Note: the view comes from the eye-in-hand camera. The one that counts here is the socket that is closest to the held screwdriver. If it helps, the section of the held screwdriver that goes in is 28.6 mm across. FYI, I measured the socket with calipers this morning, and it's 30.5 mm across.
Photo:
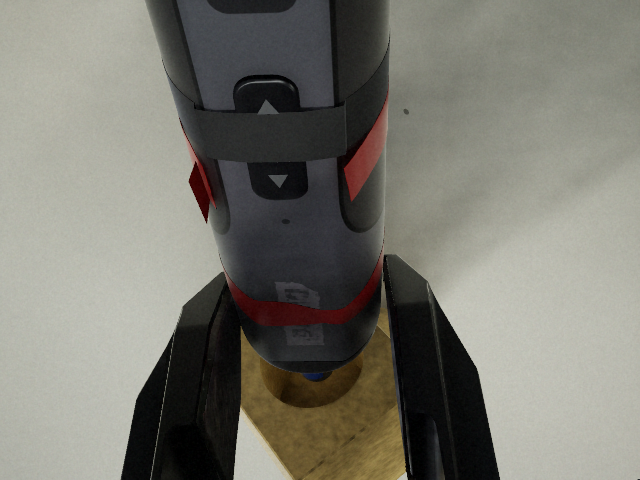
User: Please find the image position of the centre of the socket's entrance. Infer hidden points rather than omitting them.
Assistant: [311, 359]

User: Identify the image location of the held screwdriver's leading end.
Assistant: [316, 365]

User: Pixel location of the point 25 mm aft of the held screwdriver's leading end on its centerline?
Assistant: [311, 323]

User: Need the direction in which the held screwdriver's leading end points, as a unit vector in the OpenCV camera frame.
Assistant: [0.05, 0.58, 0.82]

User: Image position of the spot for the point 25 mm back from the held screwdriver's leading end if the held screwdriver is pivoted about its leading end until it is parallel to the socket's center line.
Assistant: [299, 319]

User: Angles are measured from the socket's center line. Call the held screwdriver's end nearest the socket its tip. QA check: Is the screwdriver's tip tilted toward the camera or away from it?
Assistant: The tip is tilted 5° away from the camera.

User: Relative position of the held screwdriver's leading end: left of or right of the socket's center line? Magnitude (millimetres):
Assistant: Right, 0.9 mm

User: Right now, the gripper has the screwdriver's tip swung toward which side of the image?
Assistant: Left

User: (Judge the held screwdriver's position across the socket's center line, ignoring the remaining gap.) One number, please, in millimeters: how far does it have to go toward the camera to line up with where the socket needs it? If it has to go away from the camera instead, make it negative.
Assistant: -3.5 mm

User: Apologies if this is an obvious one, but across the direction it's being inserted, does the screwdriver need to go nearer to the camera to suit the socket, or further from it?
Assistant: further
